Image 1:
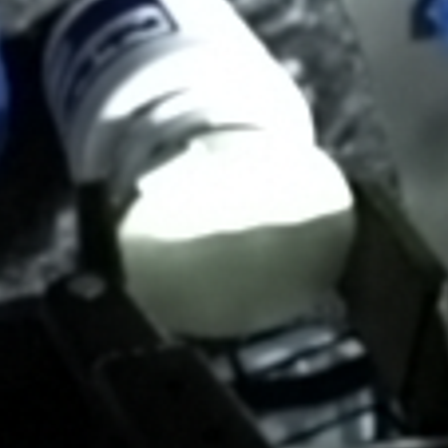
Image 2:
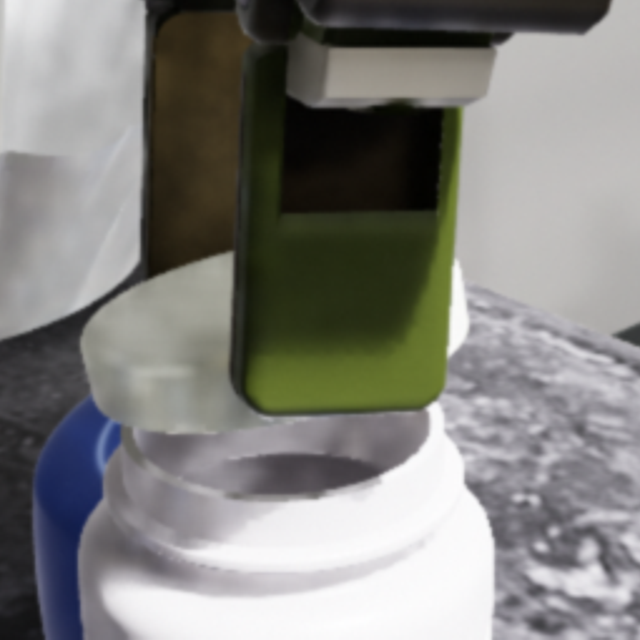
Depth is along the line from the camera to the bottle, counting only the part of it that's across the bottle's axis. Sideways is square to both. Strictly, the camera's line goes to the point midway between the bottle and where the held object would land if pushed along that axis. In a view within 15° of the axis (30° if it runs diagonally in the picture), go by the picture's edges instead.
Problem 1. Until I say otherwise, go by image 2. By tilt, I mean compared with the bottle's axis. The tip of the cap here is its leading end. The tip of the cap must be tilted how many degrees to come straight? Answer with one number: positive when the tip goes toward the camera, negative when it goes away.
-6°

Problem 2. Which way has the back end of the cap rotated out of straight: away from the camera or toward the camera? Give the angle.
Away from the camera, 6°

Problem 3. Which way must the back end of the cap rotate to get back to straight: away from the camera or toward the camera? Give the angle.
Toward the camera, 6°

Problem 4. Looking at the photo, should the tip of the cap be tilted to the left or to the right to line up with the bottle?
To the left.

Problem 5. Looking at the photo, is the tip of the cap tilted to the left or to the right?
To the right.

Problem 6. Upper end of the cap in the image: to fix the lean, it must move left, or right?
right
